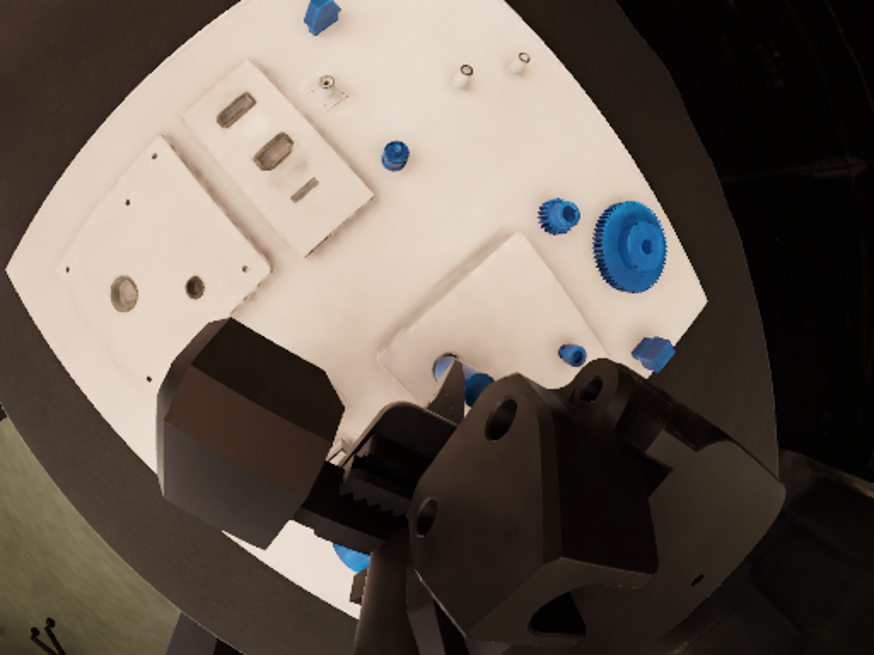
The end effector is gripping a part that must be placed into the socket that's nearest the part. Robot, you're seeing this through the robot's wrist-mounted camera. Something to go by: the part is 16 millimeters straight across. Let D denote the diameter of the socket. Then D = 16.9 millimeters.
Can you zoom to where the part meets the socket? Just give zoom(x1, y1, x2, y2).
zoom(380, 310, 560, 490)
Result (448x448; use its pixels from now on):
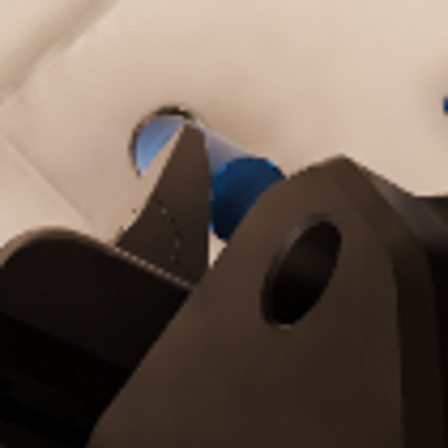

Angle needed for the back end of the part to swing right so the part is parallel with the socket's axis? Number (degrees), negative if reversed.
-2.0

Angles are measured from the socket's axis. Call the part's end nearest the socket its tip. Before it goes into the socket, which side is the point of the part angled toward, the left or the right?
It's angled toward the left.

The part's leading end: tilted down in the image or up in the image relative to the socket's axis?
down
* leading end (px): (169, 150)
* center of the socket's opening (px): (168, 146)
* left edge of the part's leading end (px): (133, 153)
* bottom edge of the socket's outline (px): (168, 184)
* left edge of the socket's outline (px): (130, 148)
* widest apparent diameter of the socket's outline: 79 px
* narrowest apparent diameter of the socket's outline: 73 px
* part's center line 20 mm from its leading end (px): (197, 169)
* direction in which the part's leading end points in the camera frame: [-0.24, -0.07, 0.97]
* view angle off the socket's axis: 20.4 degrees

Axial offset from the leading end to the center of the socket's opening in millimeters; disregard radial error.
Hard to tell from this far: probably 0 to 16 mm. A closer look would help.
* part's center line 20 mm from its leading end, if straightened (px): (193, 177)
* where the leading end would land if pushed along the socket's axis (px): (168, 149)
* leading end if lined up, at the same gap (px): (170, 148)
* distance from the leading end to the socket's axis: 0.6 mm
